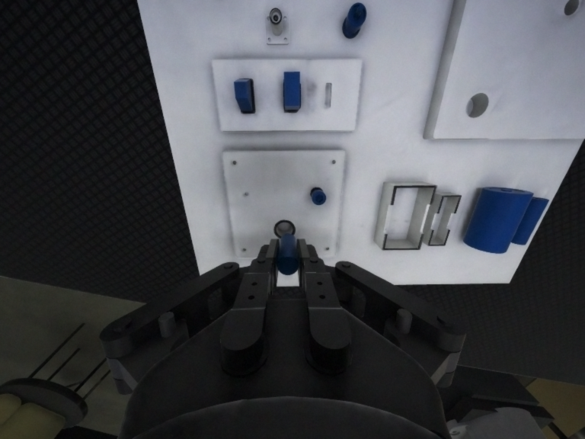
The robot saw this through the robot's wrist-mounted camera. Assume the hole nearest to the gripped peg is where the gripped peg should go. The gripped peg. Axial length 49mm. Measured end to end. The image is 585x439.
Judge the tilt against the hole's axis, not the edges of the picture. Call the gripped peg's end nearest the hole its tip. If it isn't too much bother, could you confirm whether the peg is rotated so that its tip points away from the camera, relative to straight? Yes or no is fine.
Yes
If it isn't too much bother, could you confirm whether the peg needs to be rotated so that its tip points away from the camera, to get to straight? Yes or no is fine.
No
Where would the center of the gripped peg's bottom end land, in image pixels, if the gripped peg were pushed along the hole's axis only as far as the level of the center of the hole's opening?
[288, 234]
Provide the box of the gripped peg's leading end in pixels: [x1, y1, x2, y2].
[280, 233, 296, 248]
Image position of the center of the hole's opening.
[284, 229]
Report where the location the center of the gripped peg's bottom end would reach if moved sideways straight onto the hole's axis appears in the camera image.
[284, 235]
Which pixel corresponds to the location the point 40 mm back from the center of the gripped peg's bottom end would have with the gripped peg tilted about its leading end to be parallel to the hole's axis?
[287, 265]
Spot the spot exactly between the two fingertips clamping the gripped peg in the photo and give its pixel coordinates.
[287, 253]
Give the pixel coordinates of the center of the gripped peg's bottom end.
[288, 240]
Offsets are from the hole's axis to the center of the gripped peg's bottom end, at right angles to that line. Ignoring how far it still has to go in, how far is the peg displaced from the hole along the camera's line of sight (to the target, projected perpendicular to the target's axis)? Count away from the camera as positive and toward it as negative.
+5 mm
